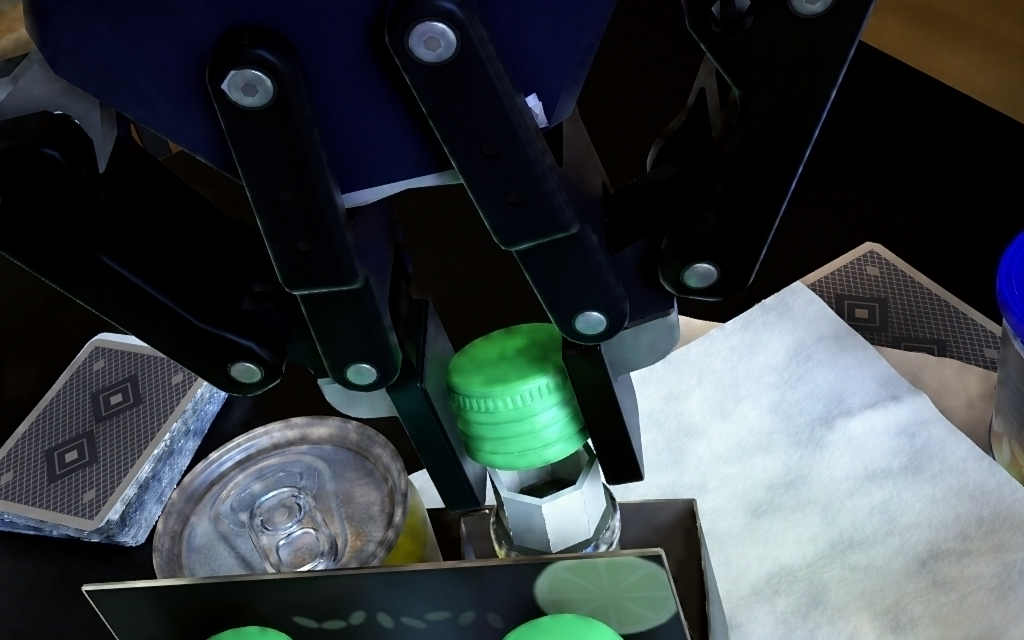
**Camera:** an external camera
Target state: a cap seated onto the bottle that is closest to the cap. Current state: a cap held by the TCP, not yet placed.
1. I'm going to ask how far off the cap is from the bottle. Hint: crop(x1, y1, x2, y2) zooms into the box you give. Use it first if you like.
crop(400, 260, 660, 520)
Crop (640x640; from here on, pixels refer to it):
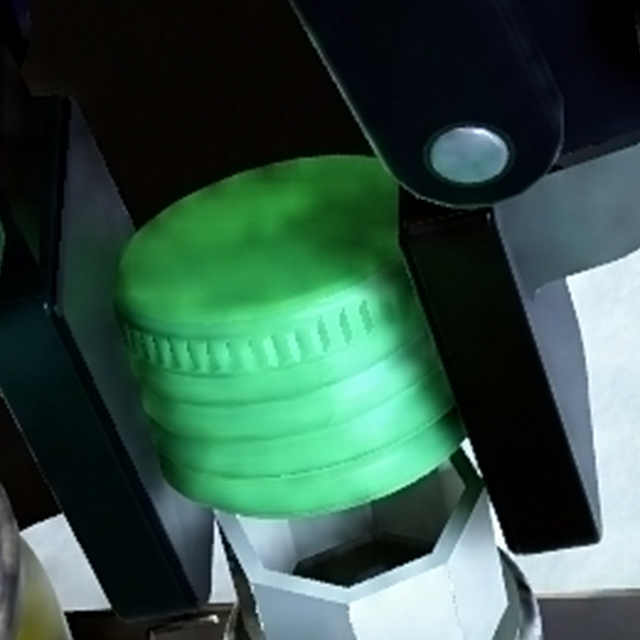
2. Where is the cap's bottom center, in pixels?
[330, 432]
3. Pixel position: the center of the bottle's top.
[348, 499]
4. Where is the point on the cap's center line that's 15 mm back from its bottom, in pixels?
[279, 256]
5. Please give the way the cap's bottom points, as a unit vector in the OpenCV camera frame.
[0.25, 0.88, 0.41]
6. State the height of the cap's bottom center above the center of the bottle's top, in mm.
7.6 mm
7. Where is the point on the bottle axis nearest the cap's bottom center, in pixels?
[332, 431]
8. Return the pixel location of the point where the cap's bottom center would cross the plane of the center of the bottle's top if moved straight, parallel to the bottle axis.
[346, 500]
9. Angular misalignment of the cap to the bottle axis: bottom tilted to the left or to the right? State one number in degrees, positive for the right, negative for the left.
3
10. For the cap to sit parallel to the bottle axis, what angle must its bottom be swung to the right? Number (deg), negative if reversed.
-3
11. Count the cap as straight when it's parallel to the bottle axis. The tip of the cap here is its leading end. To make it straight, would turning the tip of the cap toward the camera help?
No
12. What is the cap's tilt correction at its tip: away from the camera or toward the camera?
The tip needs 17° away from the camera.
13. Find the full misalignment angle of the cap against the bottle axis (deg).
17°
